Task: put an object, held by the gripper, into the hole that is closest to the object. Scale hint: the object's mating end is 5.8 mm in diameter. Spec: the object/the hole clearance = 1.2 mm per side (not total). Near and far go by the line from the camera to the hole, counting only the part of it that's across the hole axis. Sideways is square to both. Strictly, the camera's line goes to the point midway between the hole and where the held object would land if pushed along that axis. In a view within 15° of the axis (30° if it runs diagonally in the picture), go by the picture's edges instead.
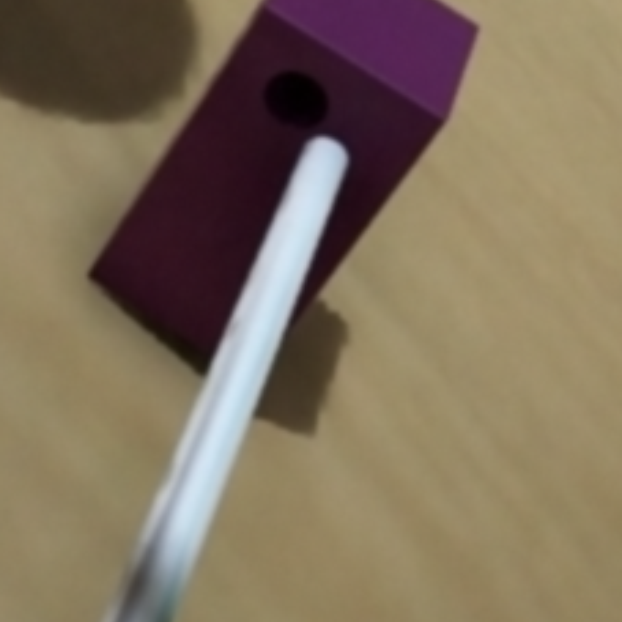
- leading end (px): (325, 157)
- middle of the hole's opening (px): (295, 100)
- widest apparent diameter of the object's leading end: 47 px
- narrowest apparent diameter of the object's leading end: 38 px
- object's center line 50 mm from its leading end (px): (204, 459)
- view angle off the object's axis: 38°
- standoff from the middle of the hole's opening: 1.6 mm
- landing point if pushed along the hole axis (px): (328, 150)
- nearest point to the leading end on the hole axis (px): (292, 107)
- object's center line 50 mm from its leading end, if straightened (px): (194, 454)
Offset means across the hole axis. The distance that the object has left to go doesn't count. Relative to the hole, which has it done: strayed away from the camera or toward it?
away
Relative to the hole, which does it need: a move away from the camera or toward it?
toward
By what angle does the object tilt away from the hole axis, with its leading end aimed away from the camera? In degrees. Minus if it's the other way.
0
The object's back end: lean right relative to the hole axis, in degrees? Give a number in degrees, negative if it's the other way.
1
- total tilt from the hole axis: 1°
